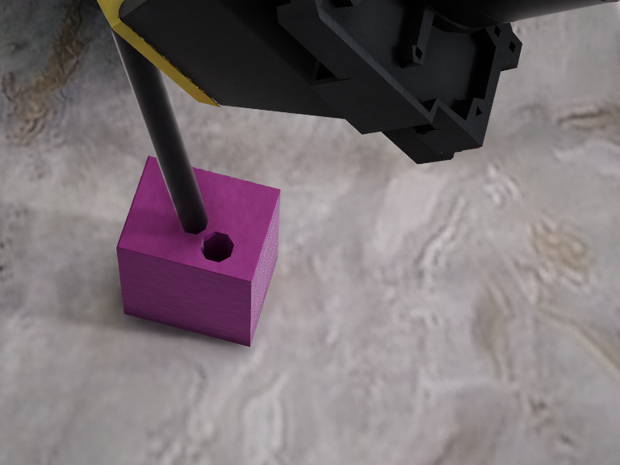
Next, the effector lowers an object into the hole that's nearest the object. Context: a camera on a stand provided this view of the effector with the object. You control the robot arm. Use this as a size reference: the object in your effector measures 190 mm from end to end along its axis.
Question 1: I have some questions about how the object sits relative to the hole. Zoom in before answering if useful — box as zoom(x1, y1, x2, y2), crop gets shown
zoom(130, 170, 260, 300)
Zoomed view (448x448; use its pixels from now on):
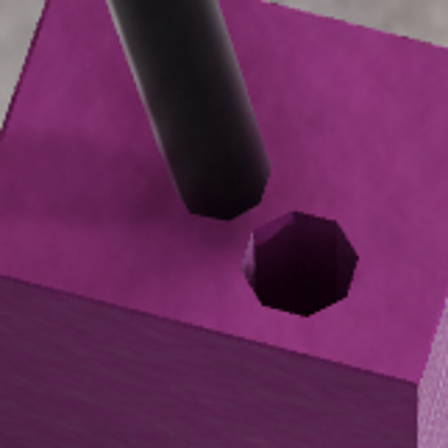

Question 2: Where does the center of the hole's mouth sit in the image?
(299, 263)

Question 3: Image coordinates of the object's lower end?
(225, 186)

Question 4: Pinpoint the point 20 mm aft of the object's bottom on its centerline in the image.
(186, 73)

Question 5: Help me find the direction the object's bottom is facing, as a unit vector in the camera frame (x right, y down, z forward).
[0.11, 0.46, 0.88]

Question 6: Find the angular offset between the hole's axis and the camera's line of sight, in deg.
26

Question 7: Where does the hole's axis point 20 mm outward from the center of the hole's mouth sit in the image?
(298, 158)

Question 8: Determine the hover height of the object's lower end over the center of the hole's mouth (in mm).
3.1

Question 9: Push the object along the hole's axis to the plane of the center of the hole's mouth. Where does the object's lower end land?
(226, 202)

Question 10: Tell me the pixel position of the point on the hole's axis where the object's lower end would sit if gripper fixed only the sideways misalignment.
(299, 247)

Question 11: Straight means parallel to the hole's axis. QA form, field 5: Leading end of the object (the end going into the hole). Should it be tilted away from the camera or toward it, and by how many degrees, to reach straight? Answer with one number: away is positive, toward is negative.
2°

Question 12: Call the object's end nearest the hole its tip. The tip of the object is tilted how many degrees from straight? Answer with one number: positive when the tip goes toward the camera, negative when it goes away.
+2°

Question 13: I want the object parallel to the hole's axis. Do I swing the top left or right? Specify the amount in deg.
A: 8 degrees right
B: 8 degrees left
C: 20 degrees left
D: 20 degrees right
A

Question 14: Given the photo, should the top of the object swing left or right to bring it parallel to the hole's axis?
right

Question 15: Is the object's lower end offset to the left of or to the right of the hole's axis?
left

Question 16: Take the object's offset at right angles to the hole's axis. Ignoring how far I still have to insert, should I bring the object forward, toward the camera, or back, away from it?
I should bring it forward.

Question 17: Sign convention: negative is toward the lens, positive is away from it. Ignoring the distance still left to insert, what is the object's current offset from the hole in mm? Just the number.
5.9
